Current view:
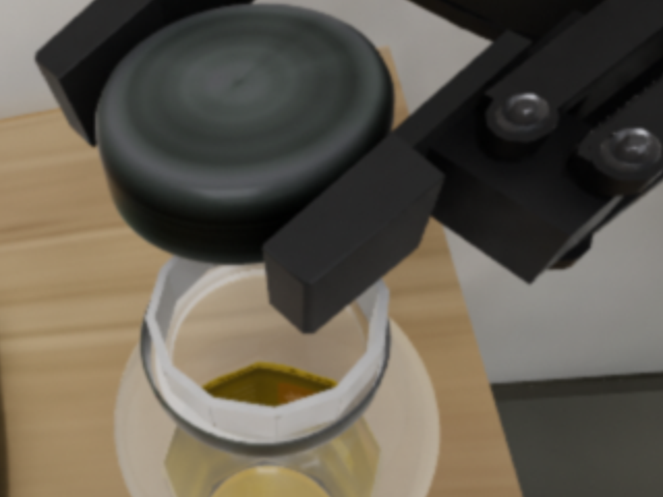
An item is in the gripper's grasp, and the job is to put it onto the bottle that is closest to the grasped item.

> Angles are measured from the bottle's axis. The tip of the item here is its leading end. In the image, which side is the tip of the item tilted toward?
Left

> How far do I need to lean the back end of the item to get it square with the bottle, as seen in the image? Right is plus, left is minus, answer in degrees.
-2°

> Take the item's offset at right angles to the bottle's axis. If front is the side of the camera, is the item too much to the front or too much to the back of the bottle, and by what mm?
Too much to the back, 21.5 mm.

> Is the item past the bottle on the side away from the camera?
Yes

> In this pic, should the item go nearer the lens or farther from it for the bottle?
Nearer

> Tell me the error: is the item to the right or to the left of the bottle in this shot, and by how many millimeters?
To the left, 2.2 millimeters
